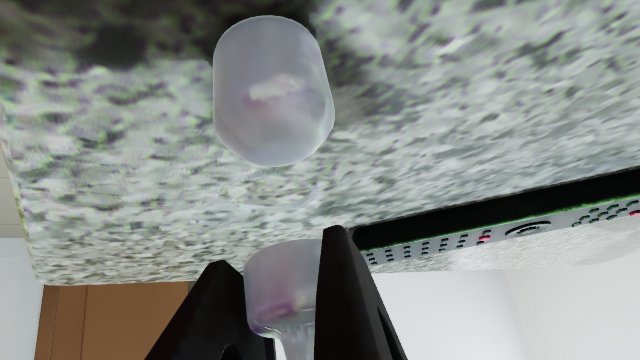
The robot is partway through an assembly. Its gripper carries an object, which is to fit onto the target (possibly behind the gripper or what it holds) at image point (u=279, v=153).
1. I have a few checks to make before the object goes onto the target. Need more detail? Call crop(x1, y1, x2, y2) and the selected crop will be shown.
crop(80, 40, 400, 360)
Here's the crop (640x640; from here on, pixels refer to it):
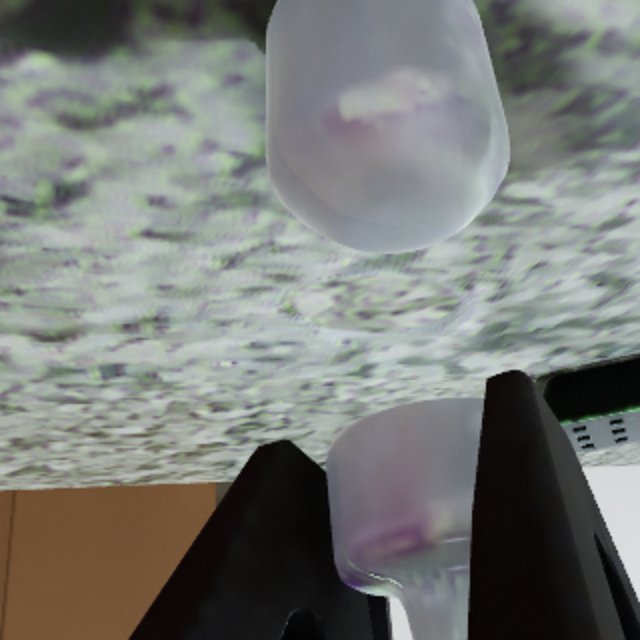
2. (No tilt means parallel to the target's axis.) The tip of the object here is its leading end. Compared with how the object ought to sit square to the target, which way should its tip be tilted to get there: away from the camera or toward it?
Toward it
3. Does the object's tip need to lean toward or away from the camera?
It needs to lean toward the camera.
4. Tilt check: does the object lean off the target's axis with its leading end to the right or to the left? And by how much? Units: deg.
0°
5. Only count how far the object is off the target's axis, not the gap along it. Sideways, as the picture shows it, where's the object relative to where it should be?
Too far right
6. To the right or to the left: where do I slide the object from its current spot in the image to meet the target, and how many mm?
To the left, 1.0 mm
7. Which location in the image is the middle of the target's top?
(398, 227)
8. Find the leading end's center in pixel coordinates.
(434, 440)
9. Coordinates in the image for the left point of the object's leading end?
(326, 455)
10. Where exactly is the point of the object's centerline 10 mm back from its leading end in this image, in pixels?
(446, 534)
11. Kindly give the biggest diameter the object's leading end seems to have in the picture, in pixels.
217
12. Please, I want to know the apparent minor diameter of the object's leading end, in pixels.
83
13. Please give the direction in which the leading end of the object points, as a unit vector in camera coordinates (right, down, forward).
[-0.15, -0.83, 0.54]
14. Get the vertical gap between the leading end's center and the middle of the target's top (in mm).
25.7
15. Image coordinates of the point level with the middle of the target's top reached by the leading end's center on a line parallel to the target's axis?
(407, 228)
